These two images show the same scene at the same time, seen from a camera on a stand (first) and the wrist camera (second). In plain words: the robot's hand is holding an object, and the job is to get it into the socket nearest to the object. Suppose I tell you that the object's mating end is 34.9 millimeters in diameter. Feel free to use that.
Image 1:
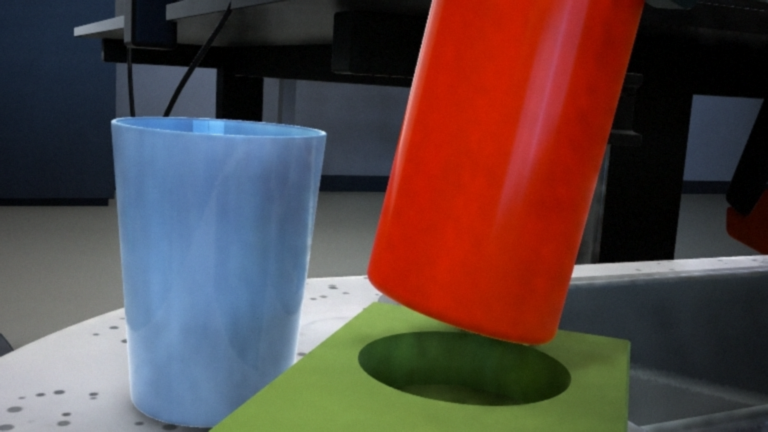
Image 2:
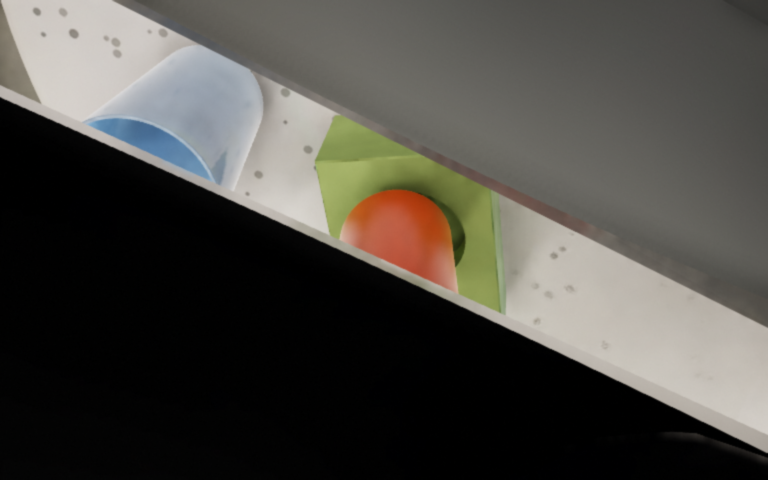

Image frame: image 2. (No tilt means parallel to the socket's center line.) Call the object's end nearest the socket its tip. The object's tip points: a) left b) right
a

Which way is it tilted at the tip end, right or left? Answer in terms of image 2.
left

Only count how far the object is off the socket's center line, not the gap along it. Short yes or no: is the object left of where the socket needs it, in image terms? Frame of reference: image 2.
Yes

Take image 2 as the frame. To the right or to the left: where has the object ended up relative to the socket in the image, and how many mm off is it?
To the left, 4.2 mm

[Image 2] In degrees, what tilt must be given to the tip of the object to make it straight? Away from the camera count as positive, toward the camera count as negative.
-12°

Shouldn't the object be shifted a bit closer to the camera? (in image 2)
No

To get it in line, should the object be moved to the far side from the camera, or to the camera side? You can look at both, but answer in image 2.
To the far side from the camera, 4.0 mm.

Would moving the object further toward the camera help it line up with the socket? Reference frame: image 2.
No
